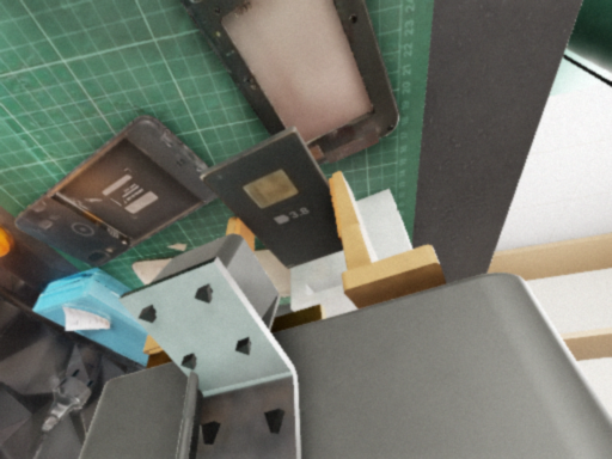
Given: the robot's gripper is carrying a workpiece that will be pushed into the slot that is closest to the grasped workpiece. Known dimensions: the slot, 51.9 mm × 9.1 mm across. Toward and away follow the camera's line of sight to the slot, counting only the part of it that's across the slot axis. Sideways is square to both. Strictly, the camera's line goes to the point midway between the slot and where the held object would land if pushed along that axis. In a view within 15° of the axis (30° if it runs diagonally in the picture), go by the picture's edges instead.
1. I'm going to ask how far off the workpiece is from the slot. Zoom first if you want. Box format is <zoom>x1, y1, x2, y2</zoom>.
<zoom>210, 50, 480, 320</zoom>
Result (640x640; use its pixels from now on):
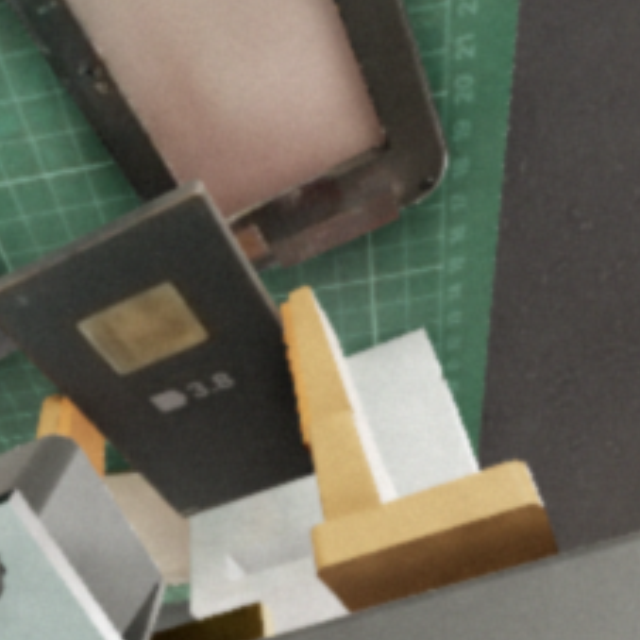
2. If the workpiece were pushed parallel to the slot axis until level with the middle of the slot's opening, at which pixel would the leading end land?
(316, 547)
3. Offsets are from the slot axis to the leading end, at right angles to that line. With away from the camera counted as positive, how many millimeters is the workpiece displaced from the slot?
-2.5 mm
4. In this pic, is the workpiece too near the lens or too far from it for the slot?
Too near
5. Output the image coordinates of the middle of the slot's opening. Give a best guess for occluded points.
(313, 540)
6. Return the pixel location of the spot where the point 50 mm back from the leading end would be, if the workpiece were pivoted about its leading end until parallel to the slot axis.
(160, 344)
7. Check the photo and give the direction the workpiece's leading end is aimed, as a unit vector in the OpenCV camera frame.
[0.46, 0.60, 0.66]
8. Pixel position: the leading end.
(267, 484)
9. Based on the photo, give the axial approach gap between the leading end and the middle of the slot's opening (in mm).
30.8 mm
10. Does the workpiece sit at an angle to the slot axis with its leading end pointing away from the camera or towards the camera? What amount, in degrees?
0°
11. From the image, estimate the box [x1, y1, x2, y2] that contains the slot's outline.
[226, 496, 410, 581]
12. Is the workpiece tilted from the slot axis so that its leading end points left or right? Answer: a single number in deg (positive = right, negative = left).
0
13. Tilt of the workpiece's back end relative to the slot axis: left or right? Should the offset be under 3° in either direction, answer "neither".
neither
